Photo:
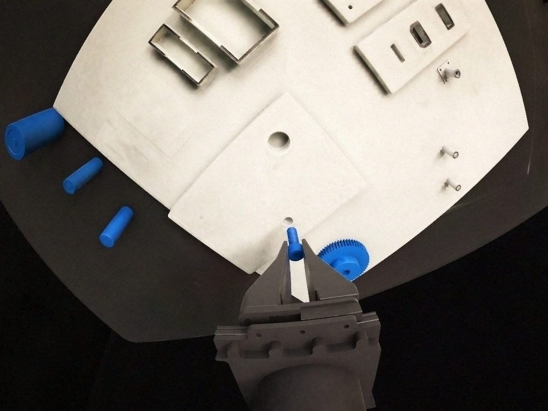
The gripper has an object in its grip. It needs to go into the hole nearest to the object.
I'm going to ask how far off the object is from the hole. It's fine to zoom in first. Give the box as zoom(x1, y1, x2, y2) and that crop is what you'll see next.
zoom(240, 180, 340, 280)
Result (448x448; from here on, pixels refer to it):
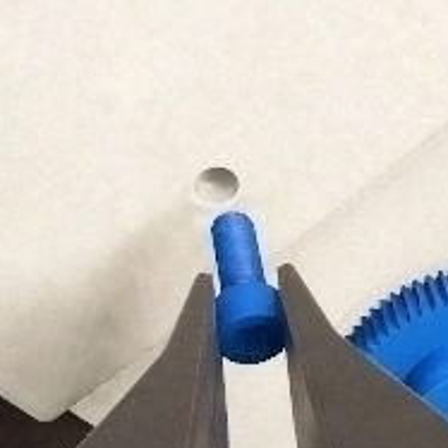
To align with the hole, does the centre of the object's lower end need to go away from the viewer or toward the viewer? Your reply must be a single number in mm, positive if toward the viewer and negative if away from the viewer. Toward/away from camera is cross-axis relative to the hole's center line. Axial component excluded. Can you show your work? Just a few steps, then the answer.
Leading end at (232, 227), hole at (216, 186)
Gap along the axis ≈ 18.6 mm
Pushed straight in, it lands at (223, 171)
Its miss has a component of 13.4 px toward the viewer
Scale that way ≈ 4.11 px/mm
Offset = 13.4 / 4.11 = 3.3 mm
So: -3.3
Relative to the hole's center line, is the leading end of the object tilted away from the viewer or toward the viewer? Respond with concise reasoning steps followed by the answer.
If it were straight, the object would be seen about 37° from end-on
It's seen about 43° from end-on
Its tail end leans 43 - 37 = 6° away from the viewer, so its leading end points toward the viewer
So: Toward
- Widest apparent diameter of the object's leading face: 44 px
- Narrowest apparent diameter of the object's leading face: 32 px
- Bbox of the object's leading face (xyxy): [210, 210, 254, 243]
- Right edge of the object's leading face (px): (254, 223)
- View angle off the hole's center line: 35 degrees
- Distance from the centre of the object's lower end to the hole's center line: 3.7 mm
